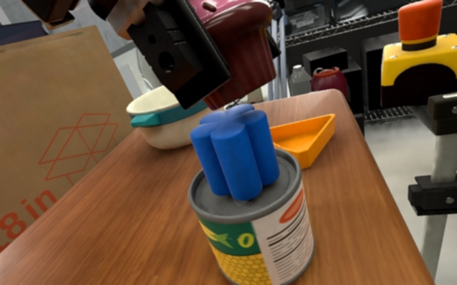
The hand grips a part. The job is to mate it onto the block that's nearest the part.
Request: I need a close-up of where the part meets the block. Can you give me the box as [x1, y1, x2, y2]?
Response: [120, 0, 330, 210]
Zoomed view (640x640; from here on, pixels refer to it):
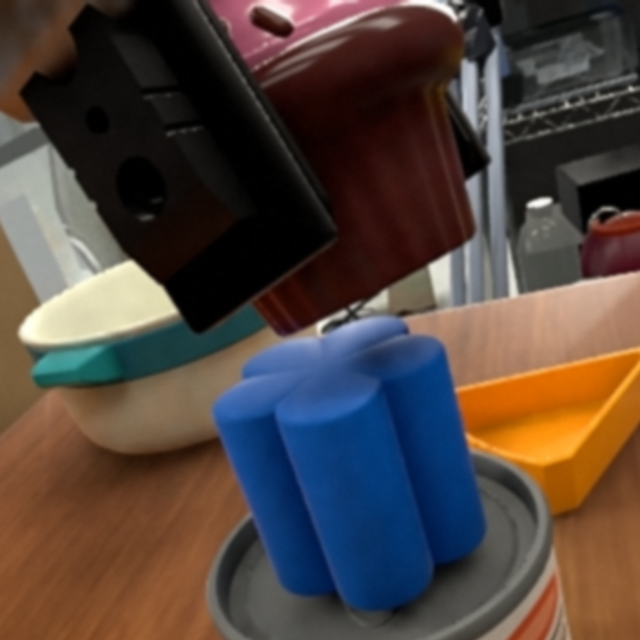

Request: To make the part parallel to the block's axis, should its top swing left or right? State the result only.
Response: Right

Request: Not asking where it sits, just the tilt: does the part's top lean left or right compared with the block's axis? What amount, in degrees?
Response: 11° left

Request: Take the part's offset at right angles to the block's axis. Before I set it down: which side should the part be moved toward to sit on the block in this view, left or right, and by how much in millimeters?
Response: Left, 11 millimeters

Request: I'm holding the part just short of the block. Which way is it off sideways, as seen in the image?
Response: Right.

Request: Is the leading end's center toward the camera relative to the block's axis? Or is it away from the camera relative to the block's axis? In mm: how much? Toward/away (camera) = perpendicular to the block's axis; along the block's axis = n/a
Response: 4 mm toward

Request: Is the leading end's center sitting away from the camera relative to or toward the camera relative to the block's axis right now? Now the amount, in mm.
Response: 4 mm toward

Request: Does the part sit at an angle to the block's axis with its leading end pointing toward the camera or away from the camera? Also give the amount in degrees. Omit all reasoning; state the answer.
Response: 16° toward
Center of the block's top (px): (324, 365)
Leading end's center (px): (377, 287)
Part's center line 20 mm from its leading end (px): (314, 163)
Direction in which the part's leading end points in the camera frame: [0.47, 0.87, 0.17]
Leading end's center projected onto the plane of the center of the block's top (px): (395, 353)
